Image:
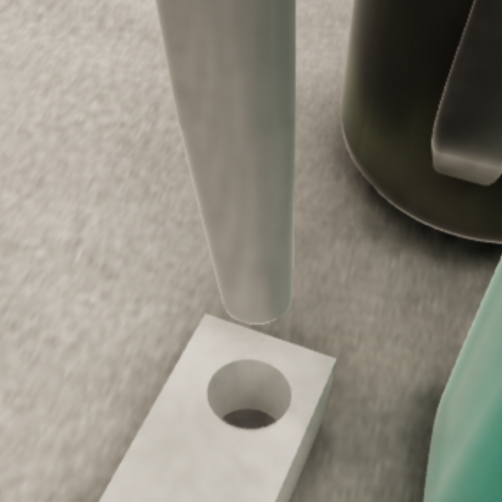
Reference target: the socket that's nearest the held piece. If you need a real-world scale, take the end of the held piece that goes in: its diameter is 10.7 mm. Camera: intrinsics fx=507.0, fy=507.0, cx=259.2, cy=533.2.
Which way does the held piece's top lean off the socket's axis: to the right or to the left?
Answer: Left
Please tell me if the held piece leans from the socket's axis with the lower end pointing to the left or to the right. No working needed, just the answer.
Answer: Right
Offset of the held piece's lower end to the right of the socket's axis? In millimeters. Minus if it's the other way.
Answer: 1.0
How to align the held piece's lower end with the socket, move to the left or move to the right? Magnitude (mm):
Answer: Left, 1.0 mm
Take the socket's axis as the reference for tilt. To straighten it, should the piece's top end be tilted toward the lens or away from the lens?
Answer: Toward the lens, 10 degrees.
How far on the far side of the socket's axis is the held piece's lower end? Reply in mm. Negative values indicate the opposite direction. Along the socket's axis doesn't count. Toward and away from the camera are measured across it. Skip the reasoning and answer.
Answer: 3.1
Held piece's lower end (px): [258, 308]
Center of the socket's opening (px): [249, 393]
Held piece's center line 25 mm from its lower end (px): [236, 68]
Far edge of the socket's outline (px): [250, 358]
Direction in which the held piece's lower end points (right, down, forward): [0.08, 0.51, 0.86]
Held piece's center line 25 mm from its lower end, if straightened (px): [266, 93]
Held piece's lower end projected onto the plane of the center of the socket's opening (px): [256, 377]
